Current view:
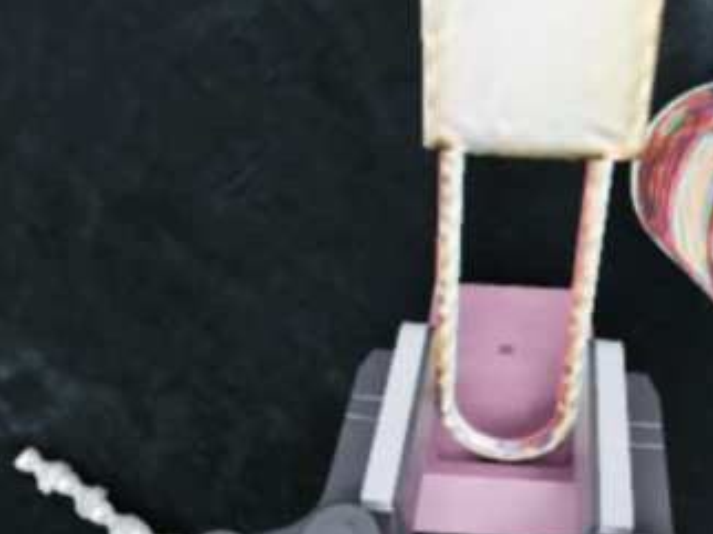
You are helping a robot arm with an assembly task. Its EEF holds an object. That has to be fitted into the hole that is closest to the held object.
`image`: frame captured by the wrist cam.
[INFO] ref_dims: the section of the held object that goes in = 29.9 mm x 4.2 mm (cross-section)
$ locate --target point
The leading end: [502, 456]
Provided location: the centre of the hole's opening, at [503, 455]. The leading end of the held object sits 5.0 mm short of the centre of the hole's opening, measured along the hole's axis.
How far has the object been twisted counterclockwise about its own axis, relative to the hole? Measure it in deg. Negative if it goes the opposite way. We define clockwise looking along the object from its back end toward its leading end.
-4

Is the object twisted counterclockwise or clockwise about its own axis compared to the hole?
Clockwise

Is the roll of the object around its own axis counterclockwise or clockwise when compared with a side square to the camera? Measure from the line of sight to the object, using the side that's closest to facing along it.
Clockwise

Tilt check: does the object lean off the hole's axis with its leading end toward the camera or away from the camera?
Toward

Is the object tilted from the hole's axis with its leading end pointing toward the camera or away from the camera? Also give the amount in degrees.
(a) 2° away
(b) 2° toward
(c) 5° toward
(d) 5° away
c

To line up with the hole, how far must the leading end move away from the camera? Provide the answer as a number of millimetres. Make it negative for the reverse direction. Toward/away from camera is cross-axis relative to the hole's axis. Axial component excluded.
5

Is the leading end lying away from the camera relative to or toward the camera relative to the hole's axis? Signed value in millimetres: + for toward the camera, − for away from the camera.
5

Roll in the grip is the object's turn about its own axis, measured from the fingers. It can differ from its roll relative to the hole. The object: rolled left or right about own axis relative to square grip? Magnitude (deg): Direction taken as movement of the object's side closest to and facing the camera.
Left, 2°

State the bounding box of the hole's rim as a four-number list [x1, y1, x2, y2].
[433, 441, 573, 468]

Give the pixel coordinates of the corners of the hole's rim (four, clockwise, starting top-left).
[435, 441], [571, 449], [573, 468], [433, 460]

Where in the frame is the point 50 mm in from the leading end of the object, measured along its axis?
[511, 250]

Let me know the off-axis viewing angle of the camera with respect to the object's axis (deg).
47°

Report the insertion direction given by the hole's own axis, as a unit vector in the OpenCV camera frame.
[-0.03, 0.86, 0.52]

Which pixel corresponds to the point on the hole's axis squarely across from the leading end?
[504, 439]

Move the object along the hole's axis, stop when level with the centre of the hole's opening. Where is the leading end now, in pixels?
[501, 472]

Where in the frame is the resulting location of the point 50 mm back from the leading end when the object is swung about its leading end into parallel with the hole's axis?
[515, 263]
